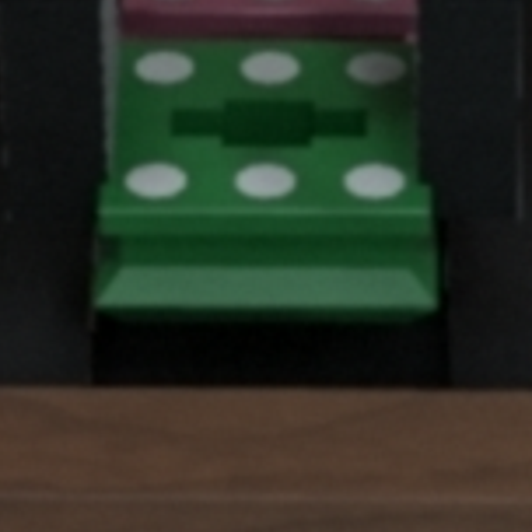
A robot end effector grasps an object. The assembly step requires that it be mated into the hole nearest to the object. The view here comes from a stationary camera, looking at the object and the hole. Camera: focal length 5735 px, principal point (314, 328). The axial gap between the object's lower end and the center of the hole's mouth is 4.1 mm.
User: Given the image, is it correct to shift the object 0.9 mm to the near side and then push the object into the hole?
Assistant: Not yet. Swing the object's top 3 degrees to the near side, pivoting on its lower end. Then make that move, and push it straight in.
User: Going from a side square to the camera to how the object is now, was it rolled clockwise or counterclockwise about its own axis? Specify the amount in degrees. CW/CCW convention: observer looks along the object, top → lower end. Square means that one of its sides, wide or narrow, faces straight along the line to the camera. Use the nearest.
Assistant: clockwise, 2 degrees
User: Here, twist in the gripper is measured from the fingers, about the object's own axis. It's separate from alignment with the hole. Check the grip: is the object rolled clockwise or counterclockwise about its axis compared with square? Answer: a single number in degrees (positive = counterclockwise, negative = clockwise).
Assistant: 0
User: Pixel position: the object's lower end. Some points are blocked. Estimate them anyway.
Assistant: (269, 243)
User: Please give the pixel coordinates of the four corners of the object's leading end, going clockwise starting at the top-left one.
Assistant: (119, 159), (426, 160), (426, 330), (105, 329)
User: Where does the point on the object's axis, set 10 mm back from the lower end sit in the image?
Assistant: (268, 134)
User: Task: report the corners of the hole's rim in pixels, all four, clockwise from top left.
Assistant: (96, 187), (447, 190), (453, 402), (84, 399)
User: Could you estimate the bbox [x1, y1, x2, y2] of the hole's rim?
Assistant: [84, 187, 453, 402]
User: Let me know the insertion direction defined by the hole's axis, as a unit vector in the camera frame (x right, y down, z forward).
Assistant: [-0.01, 0.80, 0.59]
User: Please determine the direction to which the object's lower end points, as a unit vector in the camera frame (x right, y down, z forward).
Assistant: [0.01, 0.83, 0.56]
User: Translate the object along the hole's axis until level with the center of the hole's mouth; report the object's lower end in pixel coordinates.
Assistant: (269, 285)
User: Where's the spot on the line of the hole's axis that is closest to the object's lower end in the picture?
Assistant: (270, 249)
